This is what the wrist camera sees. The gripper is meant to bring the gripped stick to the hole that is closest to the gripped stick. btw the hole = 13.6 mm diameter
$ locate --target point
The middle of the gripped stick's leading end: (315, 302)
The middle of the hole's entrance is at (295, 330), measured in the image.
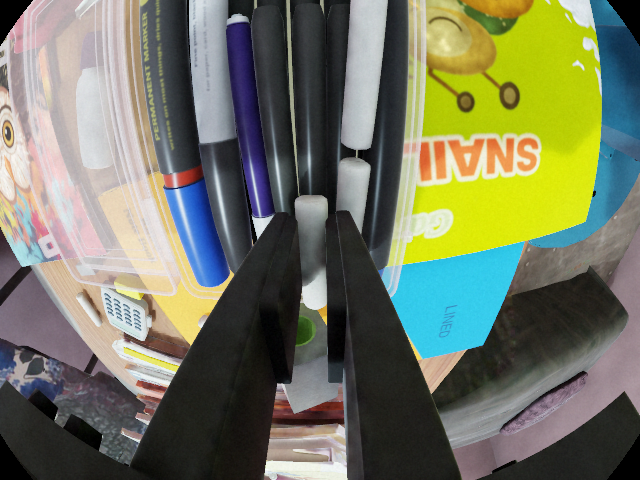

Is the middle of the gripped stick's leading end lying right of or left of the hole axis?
right
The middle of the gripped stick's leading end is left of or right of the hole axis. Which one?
right
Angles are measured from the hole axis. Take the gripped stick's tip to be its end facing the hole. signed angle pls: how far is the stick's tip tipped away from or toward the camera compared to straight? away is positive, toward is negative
-7°
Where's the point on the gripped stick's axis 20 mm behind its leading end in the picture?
(313, 250)
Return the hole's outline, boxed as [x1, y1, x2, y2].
[278, 316, 313, 344]
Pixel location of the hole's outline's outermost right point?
(314, 328)
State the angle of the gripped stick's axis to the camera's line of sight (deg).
50
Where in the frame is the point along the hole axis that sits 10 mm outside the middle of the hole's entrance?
(293, 313)
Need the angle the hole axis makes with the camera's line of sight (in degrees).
37
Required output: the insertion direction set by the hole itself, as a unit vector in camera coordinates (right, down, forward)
[0.02, 0.84, 0.55]
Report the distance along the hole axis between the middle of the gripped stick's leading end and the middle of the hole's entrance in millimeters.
15.1 mm
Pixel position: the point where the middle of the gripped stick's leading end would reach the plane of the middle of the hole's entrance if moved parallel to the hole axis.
(317, 329)
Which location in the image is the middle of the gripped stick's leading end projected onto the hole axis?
(292, 303)
